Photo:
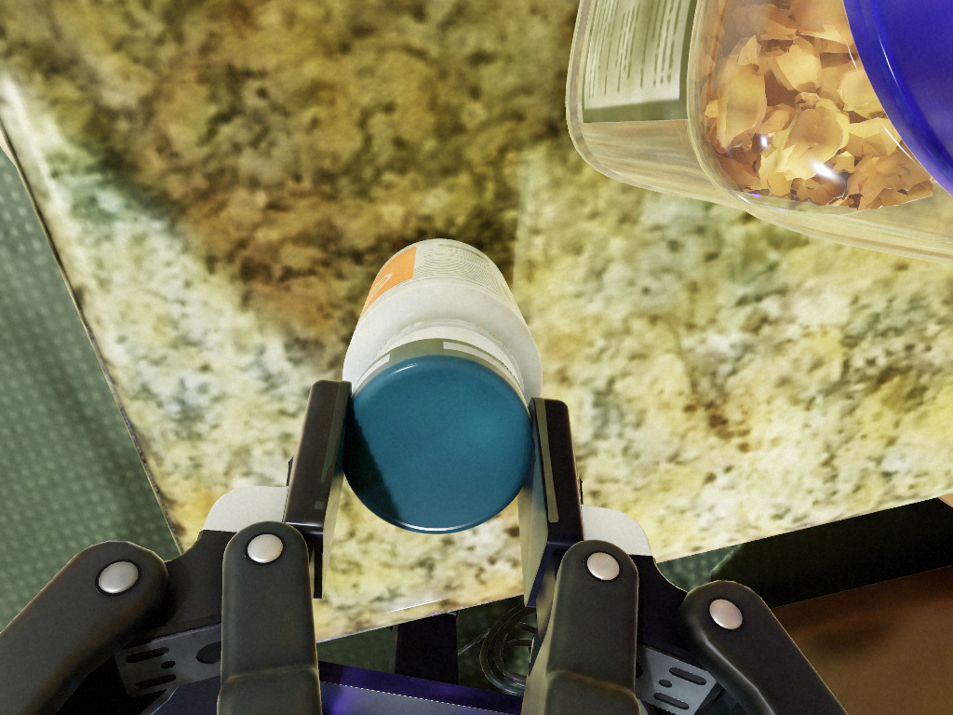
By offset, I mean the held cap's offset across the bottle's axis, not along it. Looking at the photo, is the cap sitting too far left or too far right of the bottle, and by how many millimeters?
Too far left, 2 mm
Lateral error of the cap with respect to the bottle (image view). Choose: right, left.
Left
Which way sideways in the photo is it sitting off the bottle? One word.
left
